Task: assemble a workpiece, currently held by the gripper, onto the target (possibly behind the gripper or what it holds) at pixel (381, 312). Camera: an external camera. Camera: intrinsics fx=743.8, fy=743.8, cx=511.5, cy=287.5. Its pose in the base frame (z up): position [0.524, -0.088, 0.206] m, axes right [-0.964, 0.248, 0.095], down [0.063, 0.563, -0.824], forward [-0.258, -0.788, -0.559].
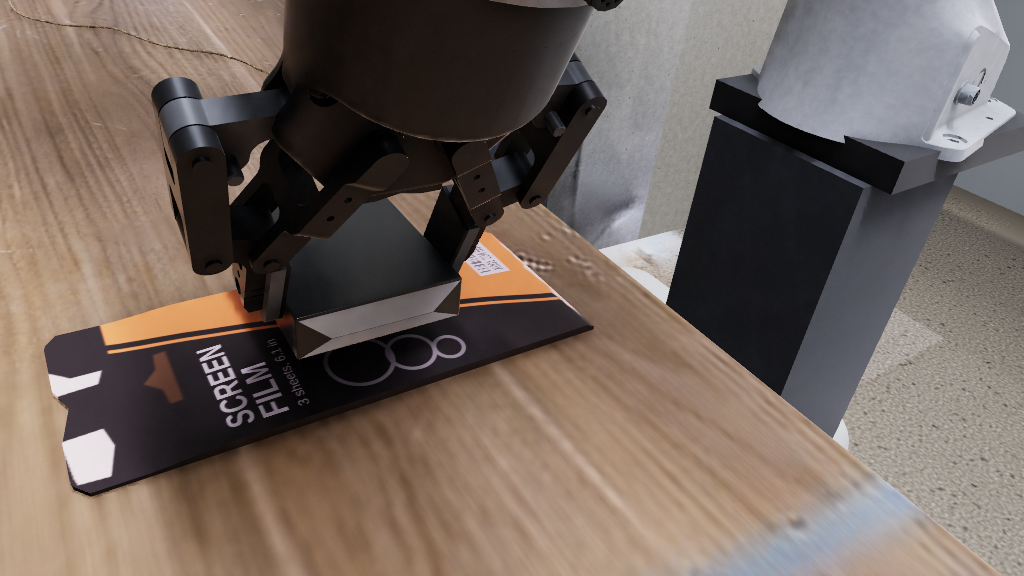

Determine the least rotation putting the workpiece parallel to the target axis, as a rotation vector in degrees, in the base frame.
[1, 1, 0]
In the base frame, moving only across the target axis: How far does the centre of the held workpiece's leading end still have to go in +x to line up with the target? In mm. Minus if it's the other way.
-17.1
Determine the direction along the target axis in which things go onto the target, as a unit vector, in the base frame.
[0.00, 0.00, -1.00]
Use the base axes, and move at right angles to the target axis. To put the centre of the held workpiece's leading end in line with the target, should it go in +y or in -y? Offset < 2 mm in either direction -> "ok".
ok
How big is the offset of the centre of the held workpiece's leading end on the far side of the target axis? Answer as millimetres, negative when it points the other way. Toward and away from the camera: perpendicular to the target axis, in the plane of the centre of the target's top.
0.0
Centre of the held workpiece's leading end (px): [340, 277]
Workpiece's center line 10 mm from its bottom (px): [340, 258]
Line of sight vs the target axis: 54°
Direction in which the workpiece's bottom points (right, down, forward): [-0.11, 0.82, 0.57]
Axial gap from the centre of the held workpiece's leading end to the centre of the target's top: 18.8 mm
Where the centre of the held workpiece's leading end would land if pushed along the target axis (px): [342, 313]
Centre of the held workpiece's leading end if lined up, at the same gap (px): [381, 277]
